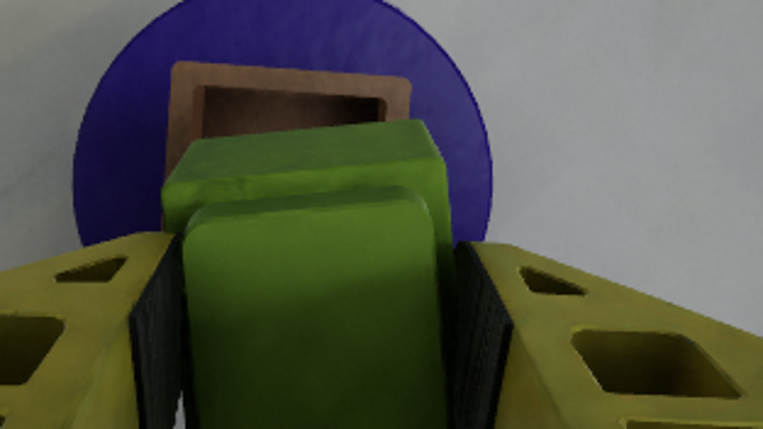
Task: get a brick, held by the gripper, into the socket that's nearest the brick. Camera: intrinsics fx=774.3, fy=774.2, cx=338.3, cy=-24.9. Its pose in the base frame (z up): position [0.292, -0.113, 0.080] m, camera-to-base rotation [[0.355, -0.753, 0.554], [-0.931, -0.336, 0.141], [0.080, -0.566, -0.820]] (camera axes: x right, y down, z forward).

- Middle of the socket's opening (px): (283, 186)
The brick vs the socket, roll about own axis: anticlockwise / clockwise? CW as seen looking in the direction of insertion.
Anticlockwise
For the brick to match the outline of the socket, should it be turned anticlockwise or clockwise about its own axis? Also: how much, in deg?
Clockwise, 10 deg
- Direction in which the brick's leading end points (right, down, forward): [-0.02, -0.05, 1.00]
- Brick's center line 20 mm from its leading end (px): (316, 315)
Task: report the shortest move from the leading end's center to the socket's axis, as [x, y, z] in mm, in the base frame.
[-3.4, 4.9, -1.4]
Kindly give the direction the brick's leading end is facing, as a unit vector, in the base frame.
[0.58, 0.17, -0.79]
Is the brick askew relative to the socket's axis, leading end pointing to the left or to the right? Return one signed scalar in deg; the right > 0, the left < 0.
+1
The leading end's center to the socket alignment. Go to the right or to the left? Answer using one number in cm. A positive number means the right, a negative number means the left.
-0.58
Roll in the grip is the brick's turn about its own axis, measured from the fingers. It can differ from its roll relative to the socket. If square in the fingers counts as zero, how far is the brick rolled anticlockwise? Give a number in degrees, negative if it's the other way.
+8
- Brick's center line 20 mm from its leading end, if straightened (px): (317, 316)
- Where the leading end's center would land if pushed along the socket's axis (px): (318, 176)
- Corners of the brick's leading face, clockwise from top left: (189, 139), (424, 117), (444, 345), (213, 368)
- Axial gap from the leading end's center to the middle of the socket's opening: 2.87 cm
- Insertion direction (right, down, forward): [-0.03, -0.06, 1.00]
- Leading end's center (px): (317, 243)
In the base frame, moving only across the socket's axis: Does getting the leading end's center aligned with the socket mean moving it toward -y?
No
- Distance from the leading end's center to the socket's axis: 0.62 cm
